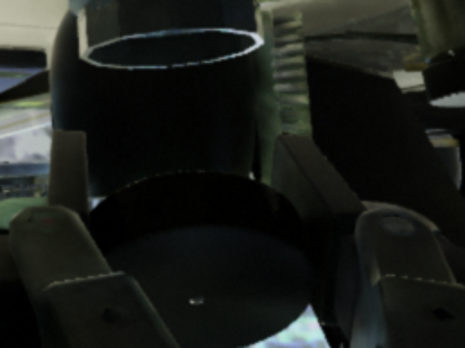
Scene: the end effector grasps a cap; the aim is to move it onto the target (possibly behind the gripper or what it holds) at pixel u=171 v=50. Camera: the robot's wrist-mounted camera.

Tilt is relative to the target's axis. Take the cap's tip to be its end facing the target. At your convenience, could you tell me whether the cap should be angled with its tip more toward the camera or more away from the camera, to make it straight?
Toward
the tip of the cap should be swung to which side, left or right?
right
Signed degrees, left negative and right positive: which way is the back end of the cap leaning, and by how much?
+2°
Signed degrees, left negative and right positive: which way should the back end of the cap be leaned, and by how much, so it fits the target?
-2°
